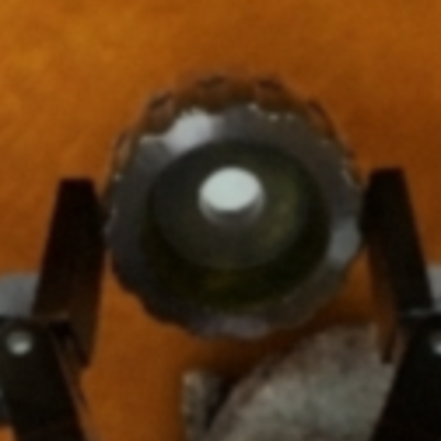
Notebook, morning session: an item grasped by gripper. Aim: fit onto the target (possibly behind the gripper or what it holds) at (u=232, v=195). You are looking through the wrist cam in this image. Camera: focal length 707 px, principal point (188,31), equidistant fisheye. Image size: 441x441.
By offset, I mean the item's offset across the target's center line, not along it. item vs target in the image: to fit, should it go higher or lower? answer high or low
low

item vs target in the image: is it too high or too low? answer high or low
high

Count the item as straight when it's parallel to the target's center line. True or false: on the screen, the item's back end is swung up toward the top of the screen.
False
